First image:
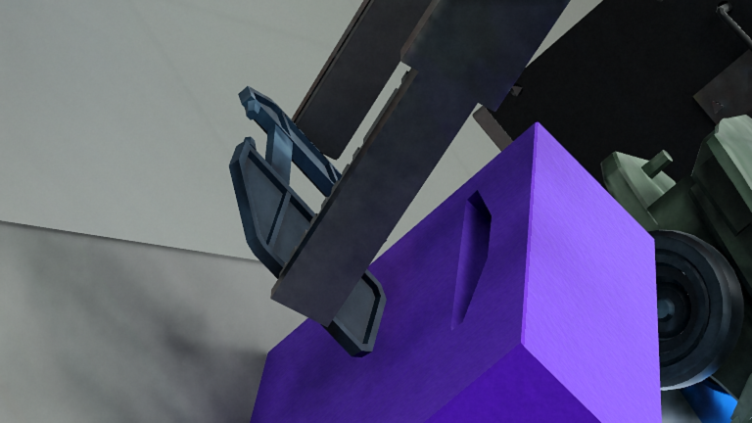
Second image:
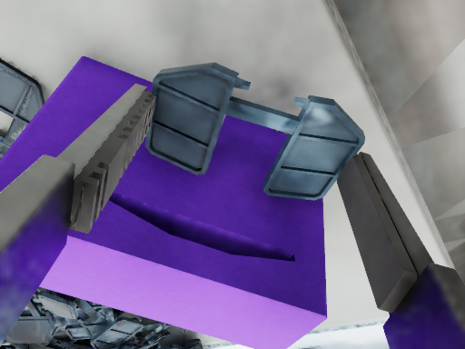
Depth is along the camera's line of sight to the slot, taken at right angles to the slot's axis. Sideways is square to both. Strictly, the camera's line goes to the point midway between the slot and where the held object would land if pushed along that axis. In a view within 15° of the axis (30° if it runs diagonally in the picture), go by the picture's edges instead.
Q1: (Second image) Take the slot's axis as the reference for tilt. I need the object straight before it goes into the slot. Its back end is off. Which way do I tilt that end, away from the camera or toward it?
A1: Away from the camera.
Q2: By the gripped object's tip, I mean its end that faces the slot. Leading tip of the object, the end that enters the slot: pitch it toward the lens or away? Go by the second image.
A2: Toward the lens
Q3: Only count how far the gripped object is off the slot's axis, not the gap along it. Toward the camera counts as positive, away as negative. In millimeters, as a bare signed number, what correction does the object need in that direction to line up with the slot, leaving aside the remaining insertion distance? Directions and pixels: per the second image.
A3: 21.4
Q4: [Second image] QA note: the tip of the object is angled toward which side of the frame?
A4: Right
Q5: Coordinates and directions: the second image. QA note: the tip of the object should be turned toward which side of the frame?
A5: Left
